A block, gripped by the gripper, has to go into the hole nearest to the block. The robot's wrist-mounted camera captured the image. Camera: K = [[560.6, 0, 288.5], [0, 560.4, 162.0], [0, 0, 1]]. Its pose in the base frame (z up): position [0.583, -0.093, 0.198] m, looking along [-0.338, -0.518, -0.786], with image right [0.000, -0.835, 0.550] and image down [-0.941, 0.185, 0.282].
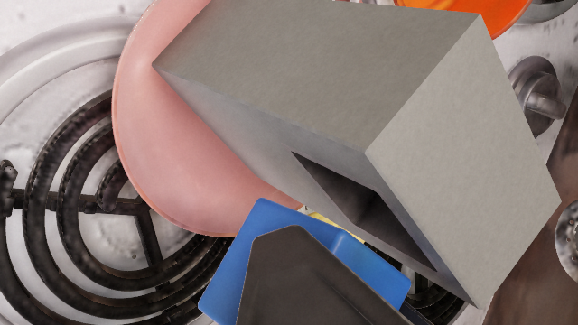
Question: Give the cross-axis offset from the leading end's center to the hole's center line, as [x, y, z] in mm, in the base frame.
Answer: [-1.7, -1.4, -1.0]
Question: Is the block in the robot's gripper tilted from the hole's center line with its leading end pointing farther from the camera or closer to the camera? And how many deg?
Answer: closer, 1°
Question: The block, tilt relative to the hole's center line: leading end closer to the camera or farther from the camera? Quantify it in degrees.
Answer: closer, 1°
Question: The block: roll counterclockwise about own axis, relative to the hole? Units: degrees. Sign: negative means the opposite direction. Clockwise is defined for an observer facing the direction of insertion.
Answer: -2
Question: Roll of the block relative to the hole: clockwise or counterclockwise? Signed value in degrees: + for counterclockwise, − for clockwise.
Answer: -2
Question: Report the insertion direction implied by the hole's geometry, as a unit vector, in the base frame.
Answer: [0.64, -0.77, 0.00]
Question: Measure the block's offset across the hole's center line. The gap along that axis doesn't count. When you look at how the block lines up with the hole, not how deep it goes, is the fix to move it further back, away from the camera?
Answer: Yes
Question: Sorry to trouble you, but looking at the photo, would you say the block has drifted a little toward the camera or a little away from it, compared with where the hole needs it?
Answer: toward
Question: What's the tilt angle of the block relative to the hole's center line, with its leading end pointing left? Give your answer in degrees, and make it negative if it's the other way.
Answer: 11
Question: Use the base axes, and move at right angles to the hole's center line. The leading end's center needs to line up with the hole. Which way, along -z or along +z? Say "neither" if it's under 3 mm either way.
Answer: neither
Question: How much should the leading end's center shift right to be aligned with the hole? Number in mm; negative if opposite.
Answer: 0.9
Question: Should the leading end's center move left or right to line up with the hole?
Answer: right
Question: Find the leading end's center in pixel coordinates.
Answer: (335, 237)
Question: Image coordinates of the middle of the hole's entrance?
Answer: (362, 210)
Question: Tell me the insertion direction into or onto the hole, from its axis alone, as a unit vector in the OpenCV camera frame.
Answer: [0.64, -0.74, 0.18]
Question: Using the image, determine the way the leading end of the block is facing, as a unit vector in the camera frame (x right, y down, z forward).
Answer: [0.48, -0.85, 0.19]
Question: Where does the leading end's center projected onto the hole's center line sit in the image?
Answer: (337, 240)
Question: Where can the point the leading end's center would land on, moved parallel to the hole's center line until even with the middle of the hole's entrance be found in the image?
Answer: (361, 206)
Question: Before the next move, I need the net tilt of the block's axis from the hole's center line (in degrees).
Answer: 11°
